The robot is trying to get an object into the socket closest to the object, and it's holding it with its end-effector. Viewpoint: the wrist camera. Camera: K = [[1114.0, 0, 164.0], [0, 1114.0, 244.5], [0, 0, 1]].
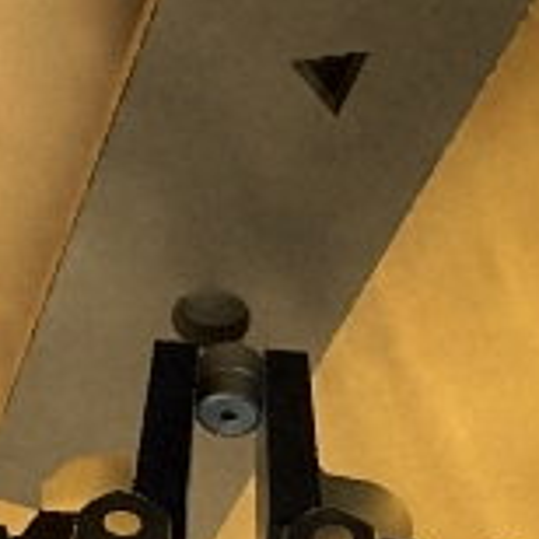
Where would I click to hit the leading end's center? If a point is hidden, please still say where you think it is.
(231, 363)

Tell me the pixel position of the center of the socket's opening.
(210, 319)

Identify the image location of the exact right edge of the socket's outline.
(250, 322)

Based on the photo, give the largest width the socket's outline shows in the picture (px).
79

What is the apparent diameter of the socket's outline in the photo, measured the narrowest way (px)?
61

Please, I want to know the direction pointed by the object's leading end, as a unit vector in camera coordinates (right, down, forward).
[0.09, -0.66, 0.75]

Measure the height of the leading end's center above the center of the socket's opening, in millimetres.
18.4

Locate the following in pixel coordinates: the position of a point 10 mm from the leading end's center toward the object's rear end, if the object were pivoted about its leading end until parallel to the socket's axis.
(229, 408)

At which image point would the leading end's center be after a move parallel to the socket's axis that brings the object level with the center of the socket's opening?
(235, 292)

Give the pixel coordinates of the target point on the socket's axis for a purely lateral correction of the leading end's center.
(205, 391)

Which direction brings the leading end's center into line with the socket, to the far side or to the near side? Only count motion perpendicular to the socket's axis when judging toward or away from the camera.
far side

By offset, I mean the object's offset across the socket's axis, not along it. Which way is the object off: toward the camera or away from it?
Toward the camera, 6.4 mm.

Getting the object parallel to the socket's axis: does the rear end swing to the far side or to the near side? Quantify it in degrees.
5 deg to the near side

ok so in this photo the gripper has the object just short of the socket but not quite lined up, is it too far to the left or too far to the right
too far to the right

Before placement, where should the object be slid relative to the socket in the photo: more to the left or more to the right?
It should be slid more to the left.
